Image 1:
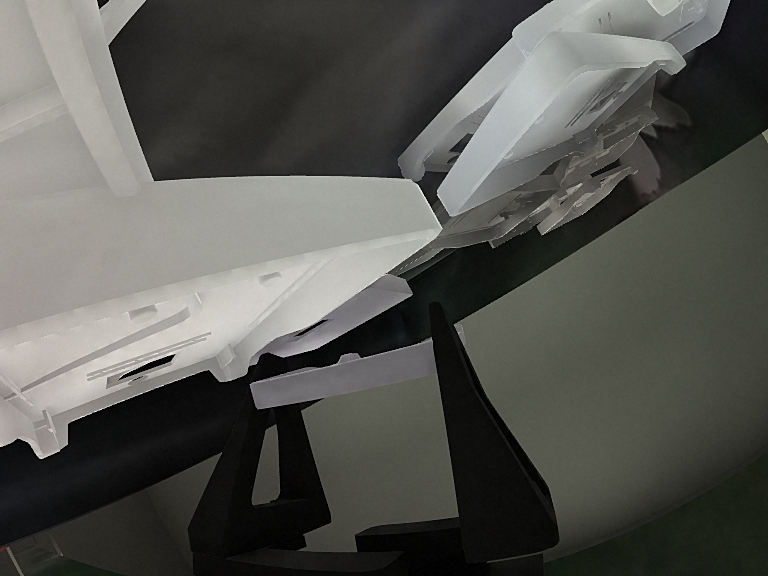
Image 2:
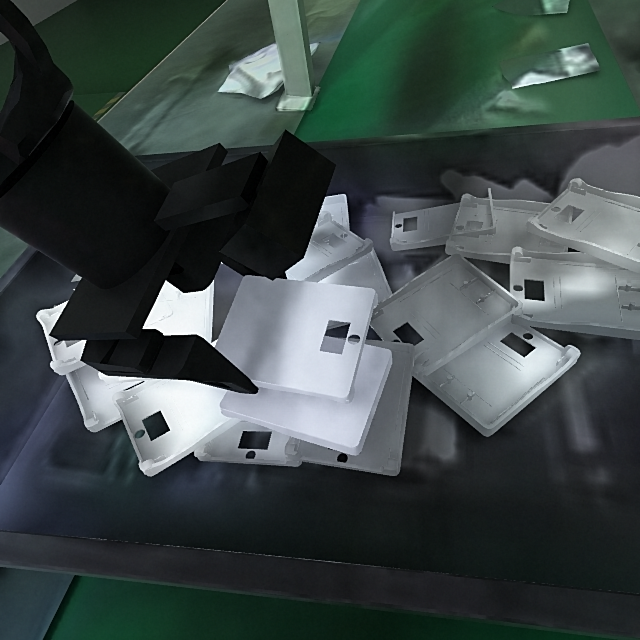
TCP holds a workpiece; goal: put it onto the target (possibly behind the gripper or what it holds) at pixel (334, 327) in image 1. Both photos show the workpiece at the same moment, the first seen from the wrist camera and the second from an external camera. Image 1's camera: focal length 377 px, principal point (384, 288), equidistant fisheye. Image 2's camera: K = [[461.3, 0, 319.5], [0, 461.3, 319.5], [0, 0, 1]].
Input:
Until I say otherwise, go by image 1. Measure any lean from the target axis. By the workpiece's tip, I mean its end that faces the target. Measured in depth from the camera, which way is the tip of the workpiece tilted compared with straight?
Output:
Toward the camera
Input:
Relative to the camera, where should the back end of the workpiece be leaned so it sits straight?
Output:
Toward the camera
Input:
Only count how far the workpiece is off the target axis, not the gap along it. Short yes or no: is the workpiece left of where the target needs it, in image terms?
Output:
No
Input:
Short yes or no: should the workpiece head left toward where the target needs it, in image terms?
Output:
Yes
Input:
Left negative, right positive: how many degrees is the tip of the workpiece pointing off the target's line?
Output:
13°
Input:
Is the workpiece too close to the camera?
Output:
Yes.
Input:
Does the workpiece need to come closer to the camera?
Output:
No.
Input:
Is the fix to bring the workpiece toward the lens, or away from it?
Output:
Away from the lens, 14.3 mm.
